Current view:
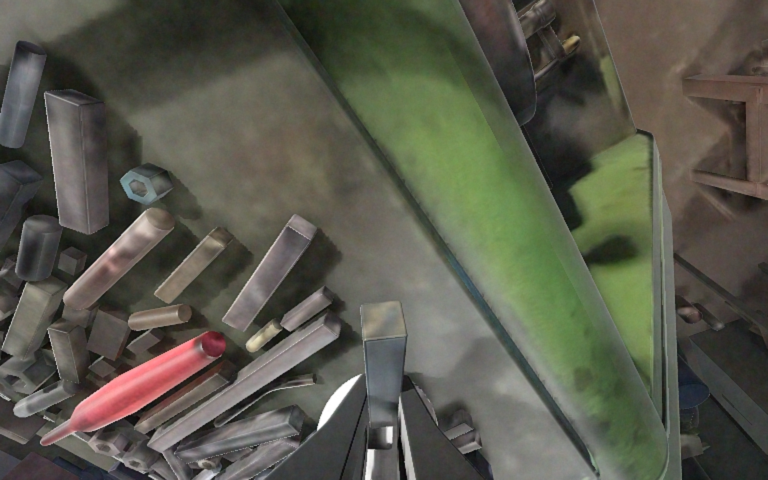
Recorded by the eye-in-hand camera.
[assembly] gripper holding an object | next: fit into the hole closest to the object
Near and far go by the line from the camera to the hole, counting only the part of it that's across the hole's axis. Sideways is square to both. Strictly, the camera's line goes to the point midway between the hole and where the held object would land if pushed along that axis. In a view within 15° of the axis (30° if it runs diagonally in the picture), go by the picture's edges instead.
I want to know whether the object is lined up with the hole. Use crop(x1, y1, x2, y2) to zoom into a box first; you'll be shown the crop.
crop(300, 340, 430, 470)
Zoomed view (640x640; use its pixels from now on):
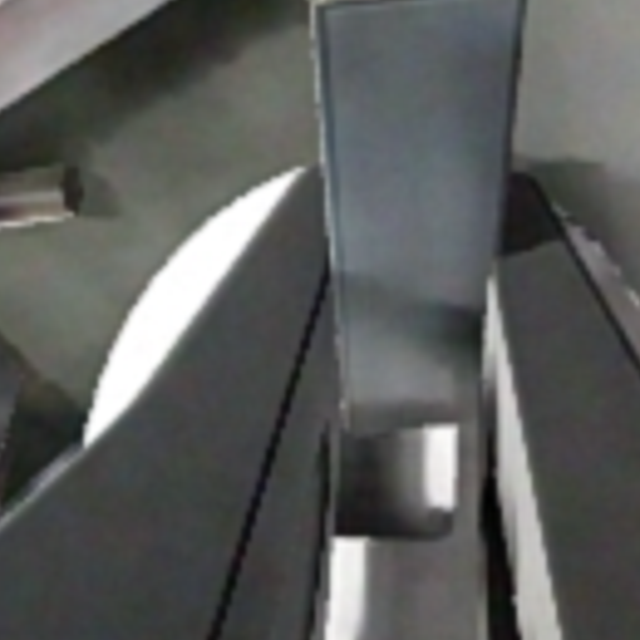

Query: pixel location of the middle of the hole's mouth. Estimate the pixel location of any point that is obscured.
(377, 447)

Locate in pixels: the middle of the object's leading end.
(408, 355)

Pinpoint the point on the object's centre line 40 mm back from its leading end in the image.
(408, 93)

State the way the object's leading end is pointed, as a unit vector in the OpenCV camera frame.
[0.00, 0.72, 0.69]

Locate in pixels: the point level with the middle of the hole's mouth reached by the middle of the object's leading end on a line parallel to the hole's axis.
(414, 376)

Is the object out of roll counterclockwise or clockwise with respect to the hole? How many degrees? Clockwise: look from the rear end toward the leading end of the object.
counterclockwise, 8.9°

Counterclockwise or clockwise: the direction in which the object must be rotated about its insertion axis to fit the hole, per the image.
clockwise

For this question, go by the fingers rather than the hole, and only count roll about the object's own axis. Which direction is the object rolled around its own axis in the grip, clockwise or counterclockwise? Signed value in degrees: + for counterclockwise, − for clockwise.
+9.2

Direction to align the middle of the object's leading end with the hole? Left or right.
left

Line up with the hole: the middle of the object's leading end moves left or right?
left

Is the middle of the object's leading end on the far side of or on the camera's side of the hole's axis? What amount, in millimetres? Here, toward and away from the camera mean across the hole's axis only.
far side, 3.3 mm

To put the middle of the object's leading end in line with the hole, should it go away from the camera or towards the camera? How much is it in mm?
towards, 3.3 mm

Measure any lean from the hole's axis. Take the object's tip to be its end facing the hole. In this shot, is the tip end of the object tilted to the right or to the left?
It's tilted to the left.

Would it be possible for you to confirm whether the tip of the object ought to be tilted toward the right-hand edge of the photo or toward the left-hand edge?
It ought to be tilted toward the right-hand edge.
